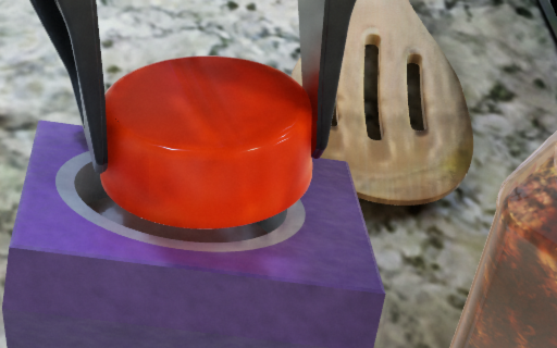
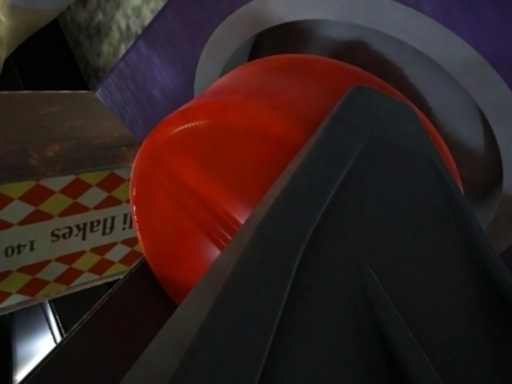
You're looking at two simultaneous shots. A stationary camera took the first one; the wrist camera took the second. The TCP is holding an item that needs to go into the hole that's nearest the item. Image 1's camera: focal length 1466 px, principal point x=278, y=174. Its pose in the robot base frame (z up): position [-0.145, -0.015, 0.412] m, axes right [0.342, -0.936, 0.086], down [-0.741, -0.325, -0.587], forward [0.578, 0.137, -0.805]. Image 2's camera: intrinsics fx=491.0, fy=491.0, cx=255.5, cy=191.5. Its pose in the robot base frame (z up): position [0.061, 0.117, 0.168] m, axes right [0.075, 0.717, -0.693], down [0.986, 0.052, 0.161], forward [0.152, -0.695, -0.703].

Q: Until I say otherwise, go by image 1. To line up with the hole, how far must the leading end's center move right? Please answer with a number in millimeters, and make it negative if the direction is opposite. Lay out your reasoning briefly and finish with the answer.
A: Leading end at x=206, y=172, hole at x=181, y=194
Gap along the axis ≈ 6.6 mm
Pushed straight in, it lands at x=203, y=194
Its miss has a component of 21.1 px right
Scale that way ≈ 3.7 px/mm
Offset = 21.1 / 3.7 = 5.7 mm
Answer: -5.7
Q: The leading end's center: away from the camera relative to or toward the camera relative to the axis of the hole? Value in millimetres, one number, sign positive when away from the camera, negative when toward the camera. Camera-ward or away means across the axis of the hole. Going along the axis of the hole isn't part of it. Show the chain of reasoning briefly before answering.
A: Image 1: leading end at x=206, y=172, hole at x=181, y=194
Image 2: leading end at x=310, y=197, hole at x=339, y=161
Let g be the gap along the axis, d the offset away from image 1's camera, and s the offset to the right in image 1
s ≈ 5.7 mm
In image 1 it looks 6.9 mm out along the axis: 0.92 g + 0.4 d = 6.9
In image 2 it looks -1.1 mm across the axis (right is positive): 0.86 d - 0.52 s = -1.1
Solving: g = 6.6 mm, d = 2.2 mm
Answer: 2.2
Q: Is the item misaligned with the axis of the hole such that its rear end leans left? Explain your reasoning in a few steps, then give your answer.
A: Leading end at x=206, y=172
20 mm back along its center line: x=205, y=106
If it were straight, that would be at x=218, y=103
The difference has a component of 11.9 px left
At about 3.8 px/mm, that's 11.9 / 3.8 = 3.1 mm
Its rear end leans asin(3.1 / 20) = 9° that way, so its leading end points right
Answer: Yes
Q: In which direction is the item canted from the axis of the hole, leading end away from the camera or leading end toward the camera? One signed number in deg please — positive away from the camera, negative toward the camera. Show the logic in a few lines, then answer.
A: Leading end at x=206, y=172
20 mm back along its center line: x=205, y=106
If it were straight, that would be at x=218, y=103
The difference has a component of 3.8 px toward the camera
At about 1.29 px/mm, that's 3.8 / 1.29 = 2.9 mm
Its rear end leans asin(2.9 / 20) = 8° that way, so its leading end points away from the camera
Answer: 8
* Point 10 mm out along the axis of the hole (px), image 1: x=187, y=160
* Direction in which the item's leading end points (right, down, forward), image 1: [-0.01, 0.86, 0.51]
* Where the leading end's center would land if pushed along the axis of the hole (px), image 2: x=323, y=176
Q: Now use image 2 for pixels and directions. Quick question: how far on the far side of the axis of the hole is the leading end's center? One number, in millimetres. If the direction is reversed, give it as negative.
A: 6.0
